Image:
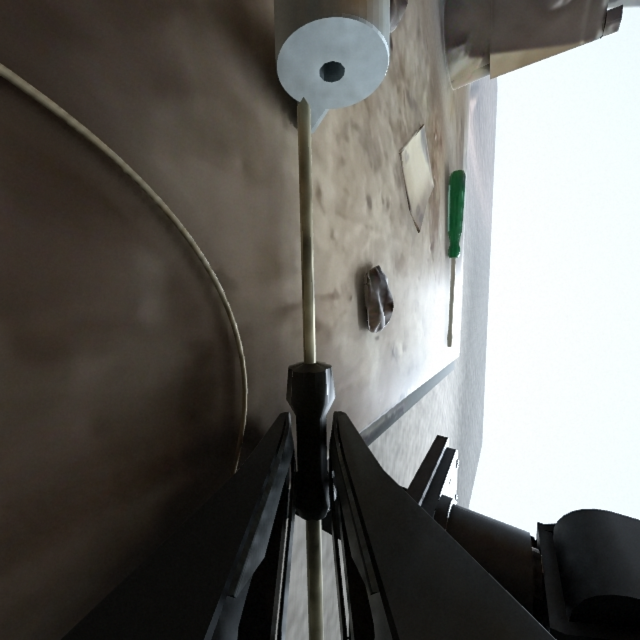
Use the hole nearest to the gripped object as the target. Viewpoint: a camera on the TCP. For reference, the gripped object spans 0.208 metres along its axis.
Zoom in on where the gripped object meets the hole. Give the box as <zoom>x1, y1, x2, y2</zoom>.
<zoom>220, 10, 390, 180</zoom>
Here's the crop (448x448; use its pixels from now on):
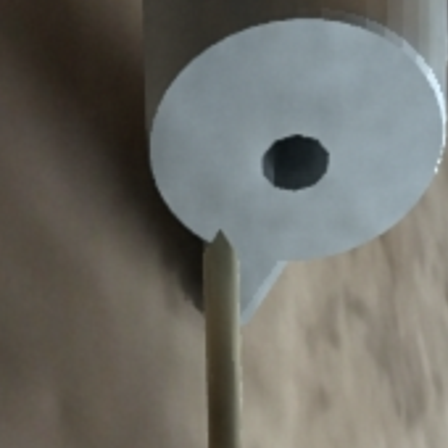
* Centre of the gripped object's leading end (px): [220, 228]
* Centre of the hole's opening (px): [295, 164]
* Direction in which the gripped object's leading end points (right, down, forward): [-0.02, -0.99, -0.11]
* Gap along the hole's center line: 5.1 mm
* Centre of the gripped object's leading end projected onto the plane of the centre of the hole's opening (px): [219, 178]
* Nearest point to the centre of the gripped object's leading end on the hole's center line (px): [295, 215]

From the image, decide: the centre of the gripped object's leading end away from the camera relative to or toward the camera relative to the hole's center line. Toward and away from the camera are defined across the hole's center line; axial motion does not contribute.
Away

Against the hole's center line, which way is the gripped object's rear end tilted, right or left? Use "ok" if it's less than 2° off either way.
ok
